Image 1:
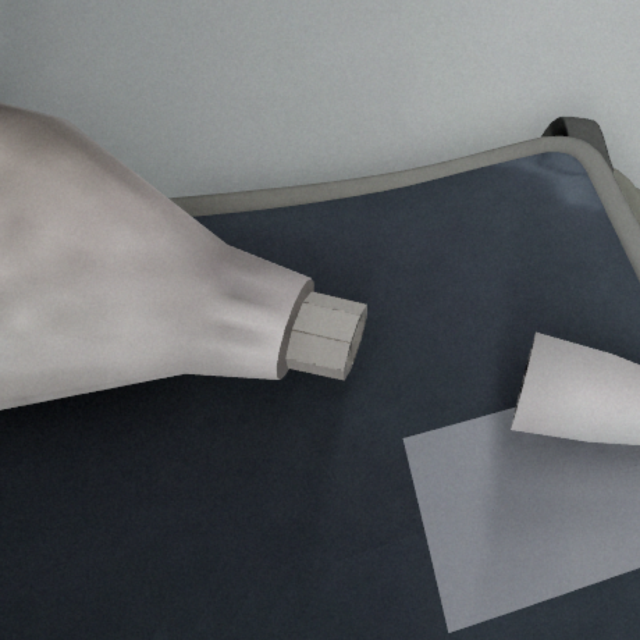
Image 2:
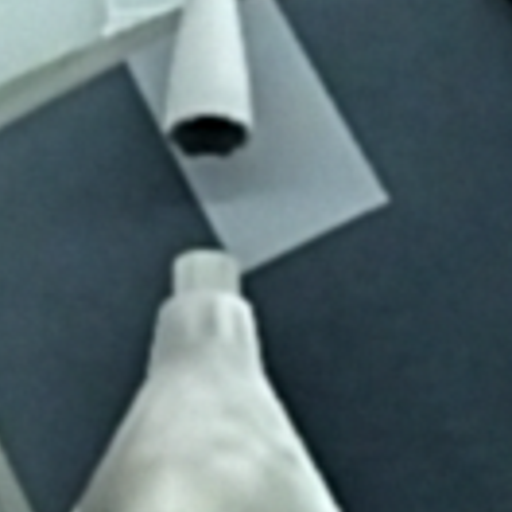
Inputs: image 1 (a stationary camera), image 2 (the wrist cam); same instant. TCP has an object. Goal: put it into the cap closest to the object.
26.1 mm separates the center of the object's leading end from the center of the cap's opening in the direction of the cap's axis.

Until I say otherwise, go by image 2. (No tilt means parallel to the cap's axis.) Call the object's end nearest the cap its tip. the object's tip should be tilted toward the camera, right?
yes

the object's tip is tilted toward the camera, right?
no
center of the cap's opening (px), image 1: (523, 380)
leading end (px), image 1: (355, 342)
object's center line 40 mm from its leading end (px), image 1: (68, 277)
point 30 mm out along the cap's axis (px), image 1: (328, 337)
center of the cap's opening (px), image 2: (208, 136)
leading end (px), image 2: (206, 266)
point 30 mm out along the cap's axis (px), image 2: (207, 286)
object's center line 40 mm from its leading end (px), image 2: (205, 484)
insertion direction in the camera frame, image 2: [0.03, -0.92, 0.39]
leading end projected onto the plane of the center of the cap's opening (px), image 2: (207, 136)
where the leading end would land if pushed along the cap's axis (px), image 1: (523, 379)

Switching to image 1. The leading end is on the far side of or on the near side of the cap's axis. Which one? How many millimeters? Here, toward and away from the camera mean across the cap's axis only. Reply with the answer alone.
far side, 0.1 mm
